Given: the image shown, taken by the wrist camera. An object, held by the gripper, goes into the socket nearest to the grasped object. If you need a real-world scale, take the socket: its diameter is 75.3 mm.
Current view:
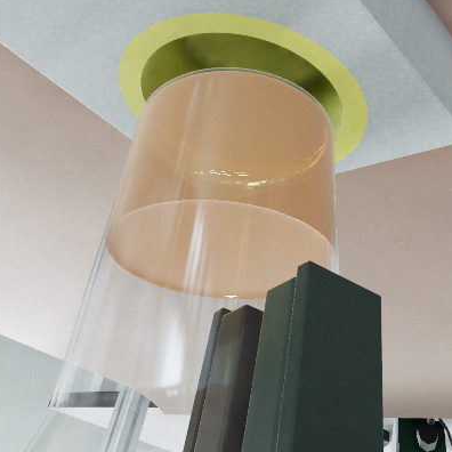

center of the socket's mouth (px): [240, 107]
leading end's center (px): [238, 125]
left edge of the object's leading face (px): [146, 110]
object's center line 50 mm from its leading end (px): [219, 267]
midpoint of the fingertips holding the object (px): [290, 322]
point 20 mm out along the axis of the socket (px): [227, 154]
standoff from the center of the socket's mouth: 5 mm
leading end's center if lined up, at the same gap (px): [237, 118]
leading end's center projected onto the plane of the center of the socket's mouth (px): [241, 114]
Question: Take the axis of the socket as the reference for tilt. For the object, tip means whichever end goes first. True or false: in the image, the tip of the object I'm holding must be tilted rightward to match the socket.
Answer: True
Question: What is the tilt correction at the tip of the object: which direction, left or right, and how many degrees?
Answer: Right, 7°
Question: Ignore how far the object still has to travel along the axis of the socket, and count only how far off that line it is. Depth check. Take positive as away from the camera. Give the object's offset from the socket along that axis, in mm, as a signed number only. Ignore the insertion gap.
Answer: +4
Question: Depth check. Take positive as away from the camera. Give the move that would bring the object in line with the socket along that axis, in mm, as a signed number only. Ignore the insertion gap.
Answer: -4
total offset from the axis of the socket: 4 mm
